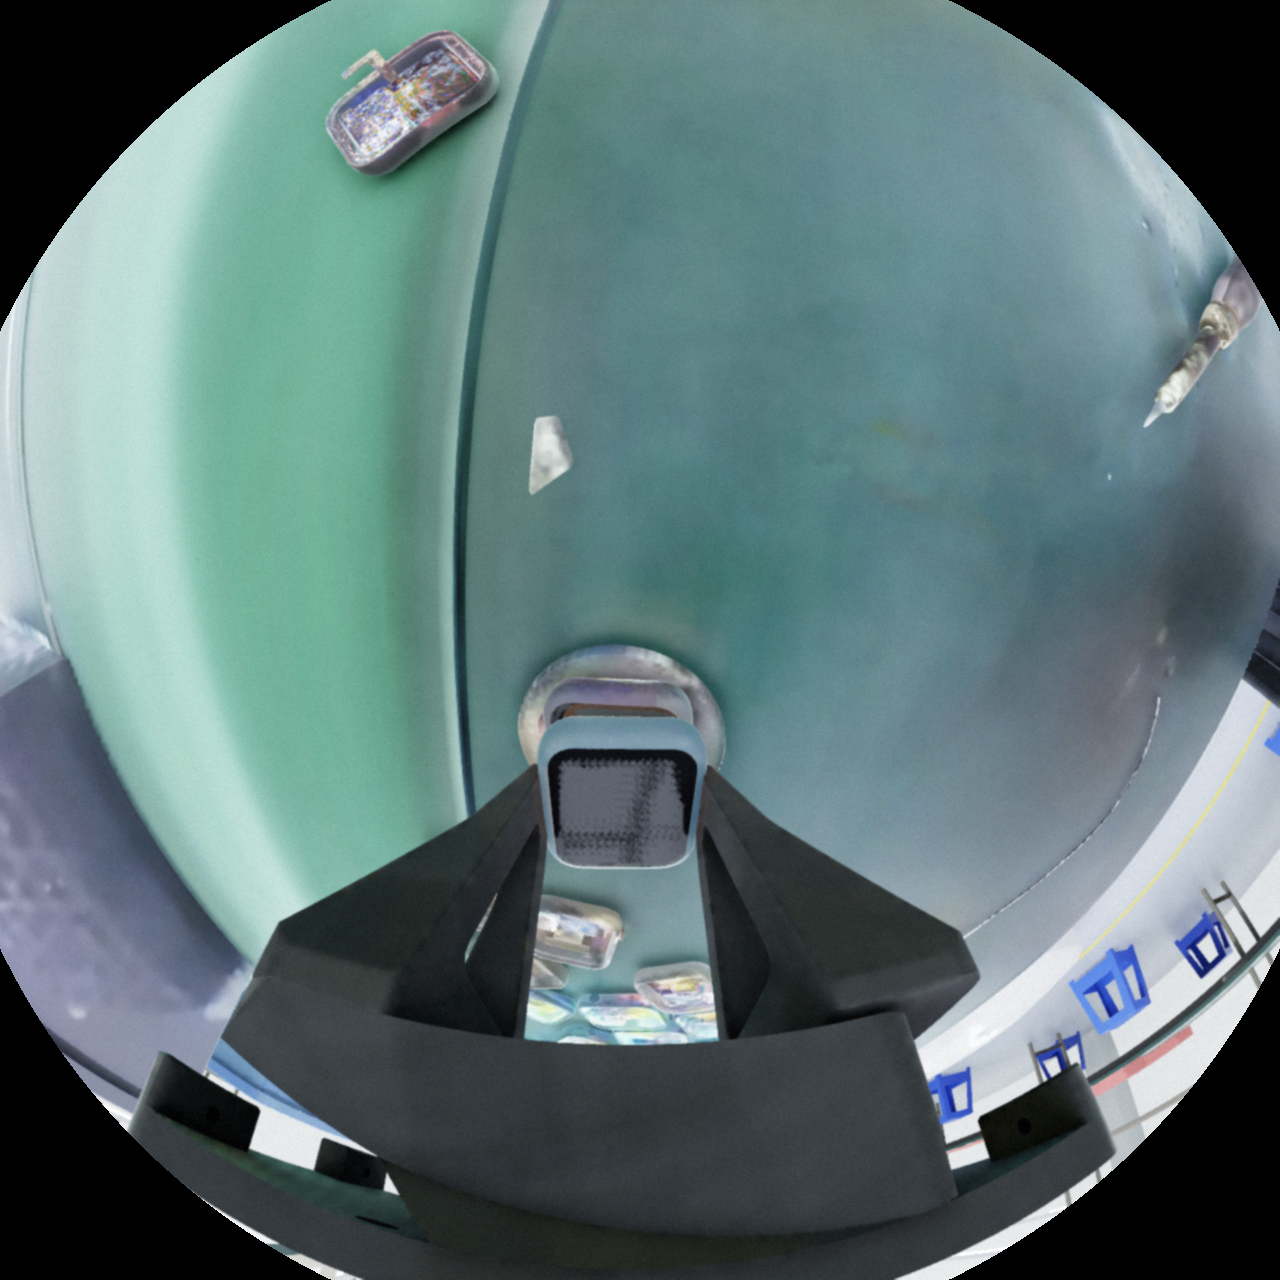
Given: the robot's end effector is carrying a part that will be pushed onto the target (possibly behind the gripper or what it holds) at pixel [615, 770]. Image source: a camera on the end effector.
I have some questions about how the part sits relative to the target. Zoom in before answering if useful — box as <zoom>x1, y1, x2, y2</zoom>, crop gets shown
<zoom>500, 610, 810, 920</zoom>
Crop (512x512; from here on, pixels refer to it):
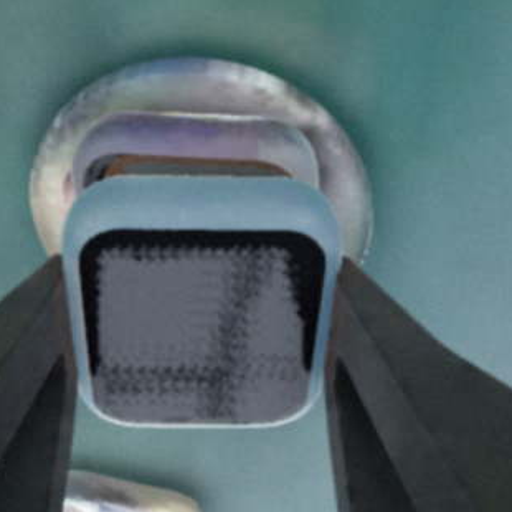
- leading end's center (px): (200, 295)
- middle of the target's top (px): (191, 264)
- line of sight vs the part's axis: 42°
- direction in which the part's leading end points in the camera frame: [-0.04, -0.42, 0.91]
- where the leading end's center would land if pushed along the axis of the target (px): (206, 264)
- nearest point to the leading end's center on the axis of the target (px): (184, 294)
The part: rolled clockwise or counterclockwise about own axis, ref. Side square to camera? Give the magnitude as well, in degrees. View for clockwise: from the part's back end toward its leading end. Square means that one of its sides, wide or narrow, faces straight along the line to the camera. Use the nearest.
1° clockwise
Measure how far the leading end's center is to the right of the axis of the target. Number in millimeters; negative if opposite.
2.2
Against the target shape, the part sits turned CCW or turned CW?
CW
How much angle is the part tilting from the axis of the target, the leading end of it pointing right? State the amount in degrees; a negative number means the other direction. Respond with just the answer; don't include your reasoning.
-8
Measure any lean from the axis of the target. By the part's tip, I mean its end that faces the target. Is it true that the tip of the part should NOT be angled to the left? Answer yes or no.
yes
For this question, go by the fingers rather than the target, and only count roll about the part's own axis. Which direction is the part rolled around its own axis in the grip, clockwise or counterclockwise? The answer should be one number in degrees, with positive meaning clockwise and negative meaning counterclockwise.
1
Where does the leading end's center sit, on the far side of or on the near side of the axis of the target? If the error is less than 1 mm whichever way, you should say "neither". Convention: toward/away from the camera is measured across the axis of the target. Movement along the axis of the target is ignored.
neither
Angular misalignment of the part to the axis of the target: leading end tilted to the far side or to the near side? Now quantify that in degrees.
1° to the far side
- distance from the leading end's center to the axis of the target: 2.3 mm
